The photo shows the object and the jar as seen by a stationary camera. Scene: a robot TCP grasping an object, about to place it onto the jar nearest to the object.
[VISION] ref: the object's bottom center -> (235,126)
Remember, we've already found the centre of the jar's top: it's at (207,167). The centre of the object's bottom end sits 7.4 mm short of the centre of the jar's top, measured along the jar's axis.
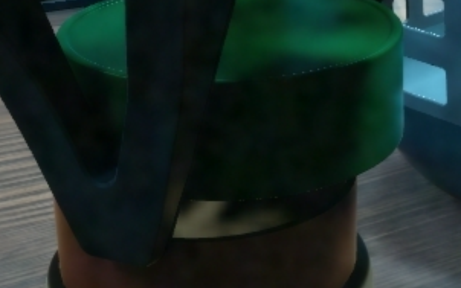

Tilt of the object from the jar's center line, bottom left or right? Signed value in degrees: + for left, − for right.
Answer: 0

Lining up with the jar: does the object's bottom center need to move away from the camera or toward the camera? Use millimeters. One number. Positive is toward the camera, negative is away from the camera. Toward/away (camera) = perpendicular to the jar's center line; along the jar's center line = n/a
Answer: 3

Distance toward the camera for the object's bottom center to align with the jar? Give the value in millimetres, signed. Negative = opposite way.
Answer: 3

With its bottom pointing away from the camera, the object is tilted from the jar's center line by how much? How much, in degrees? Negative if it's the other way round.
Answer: -1

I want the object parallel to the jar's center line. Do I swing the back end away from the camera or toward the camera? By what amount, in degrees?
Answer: 1° toward
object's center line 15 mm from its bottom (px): (232,53)
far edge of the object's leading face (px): (230,70)
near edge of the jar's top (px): (207,242)
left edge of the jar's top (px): (51,175)
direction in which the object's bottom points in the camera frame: [0.01, 0.93, 0.36]
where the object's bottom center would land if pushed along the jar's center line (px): (236,160)
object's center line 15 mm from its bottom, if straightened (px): (232,54)
